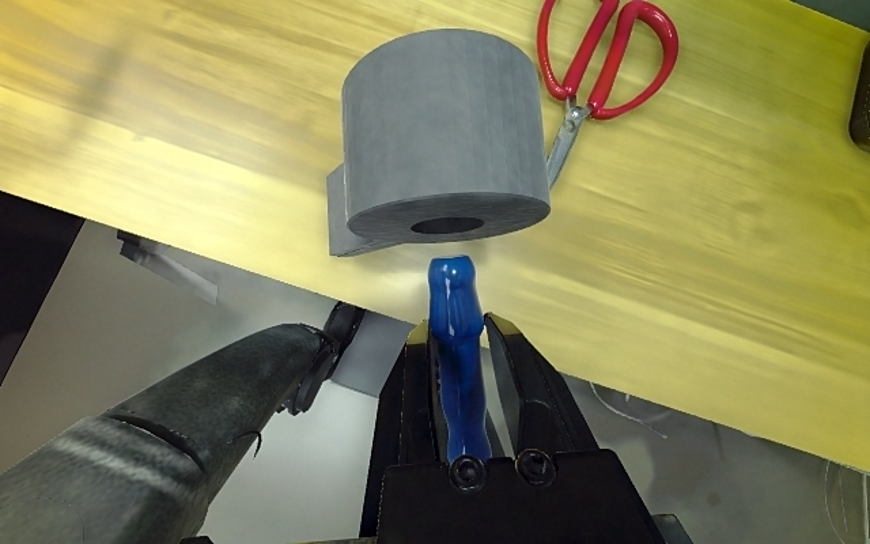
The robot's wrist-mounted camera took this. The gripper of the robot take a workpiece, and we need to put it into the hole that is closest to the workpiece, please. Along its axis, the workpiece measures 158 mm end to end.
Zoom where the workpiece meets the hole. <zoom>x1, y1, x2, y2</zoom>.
<zoom>270, 170, 620, 520</zoom>
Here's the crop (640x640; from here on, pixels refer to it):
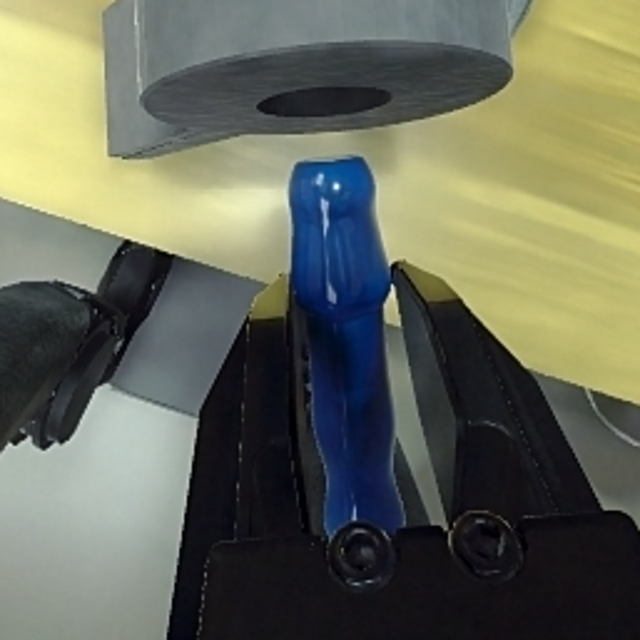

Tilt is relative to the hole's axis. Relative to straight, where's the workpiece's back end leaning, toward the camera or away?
It's leaning away from the camera.

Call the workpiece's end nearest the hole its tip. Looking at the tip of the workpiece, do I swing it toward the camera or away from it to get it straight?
Away

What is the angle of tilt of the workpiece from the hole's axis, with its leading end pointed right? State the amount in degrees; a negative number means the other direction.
-1

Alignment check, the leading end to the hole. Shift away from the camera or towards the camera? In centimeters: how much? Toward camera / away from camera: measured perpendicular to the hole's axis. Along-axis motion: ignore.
Unclear from this view: somewhere between 1.10 cm towards and 0.00 cm. A closer look or another angle would help.
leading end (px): [328, 158]
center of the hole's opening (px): [324, 103]
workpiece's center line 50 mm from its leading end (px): [349, 382]
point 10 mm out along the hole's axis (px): [327, 152]
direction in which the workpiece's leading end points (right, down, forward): [-0.10, -0.99, -0.14]
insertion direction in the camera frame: [-0.07, -0.99, 0.08]
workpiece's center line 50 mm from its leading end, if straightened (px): [345, 402]
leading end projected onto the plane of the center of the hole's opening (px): [325, 107]
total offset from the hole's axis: 0.39 cm
